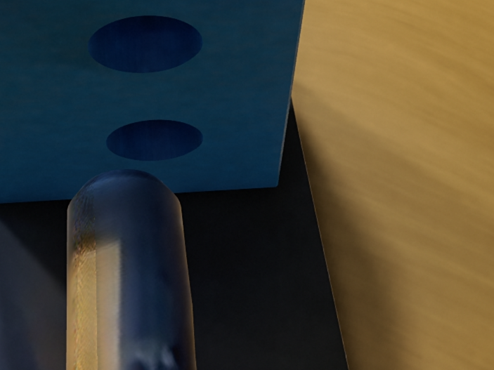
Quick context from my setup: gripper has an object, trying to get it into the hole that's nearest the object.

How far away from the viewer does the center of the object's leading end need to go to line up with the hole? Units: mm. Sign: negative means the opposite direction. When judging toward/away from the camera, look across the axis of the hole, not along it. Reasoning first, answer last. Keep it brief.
Leading end at [123, 195], hole at [145, 45]
Gap along the axis ≈ 30.0 mm
Pushed straight in, it lands at [118, 54]
Its miss has a component of 7.7 px away from the viewer
Scale that way ≈ 2.52 px/mm
Offset = 7.7 / 2.52 = 3.1 mm
So: -3.1
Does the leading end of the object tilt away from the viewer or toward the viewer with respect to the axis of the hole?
Away
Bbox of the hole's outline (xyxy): [87, 15, 202, 72]
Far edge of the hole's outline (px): [145, 73]
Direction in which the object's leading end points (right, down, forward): [-0.04, -0.69, 0.73]
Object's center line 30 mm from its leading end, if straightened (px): [129, 360]
